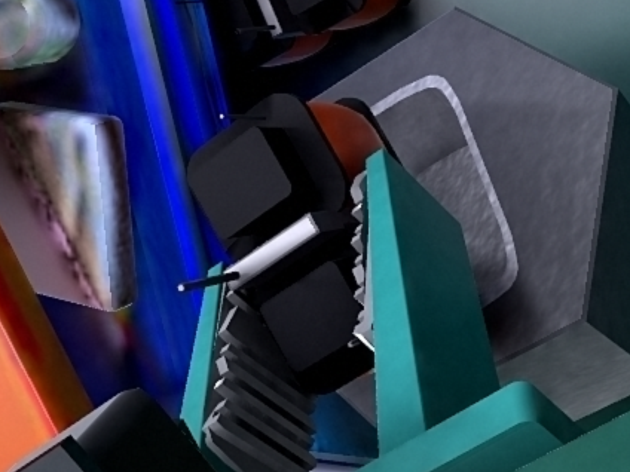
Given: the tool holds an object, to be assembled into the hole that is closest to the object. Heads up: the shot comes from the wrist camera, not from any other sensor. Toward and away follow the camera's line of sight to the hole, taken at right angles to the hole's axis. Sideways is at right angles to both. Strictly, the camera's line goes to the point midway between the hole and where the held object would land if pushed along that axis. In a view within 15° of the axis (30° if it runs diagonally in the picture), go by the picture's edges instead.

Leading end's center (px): [366, 231]
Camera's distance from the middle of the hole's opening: 22.9 cm
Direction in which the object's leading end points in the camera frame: [0.37, -0.11, 0.92]
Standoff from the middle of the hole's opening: 12.4 mm
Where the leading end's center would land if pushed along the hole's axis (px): [396, 250]

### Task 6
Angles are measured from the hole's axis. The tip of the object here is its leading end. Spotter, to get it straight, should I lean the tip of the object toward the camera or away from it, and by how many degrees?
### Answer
Toward the camera, 21°

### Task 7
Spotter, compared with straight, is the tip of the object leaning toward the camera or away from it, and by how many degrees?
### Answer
Away from the camera, 21°

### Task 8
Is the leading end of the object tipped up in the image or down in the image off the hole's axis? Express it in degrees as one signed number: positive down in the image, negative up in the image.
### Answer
-17

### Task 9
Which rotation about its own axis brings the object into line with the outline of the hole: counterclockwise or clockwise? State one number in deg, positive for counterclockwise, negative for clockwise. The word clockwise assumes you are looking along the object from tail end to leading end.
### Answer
-1

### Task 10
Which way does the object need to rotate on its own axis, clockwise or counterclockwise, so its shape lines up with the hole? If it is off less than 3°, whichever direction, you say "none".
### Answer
none
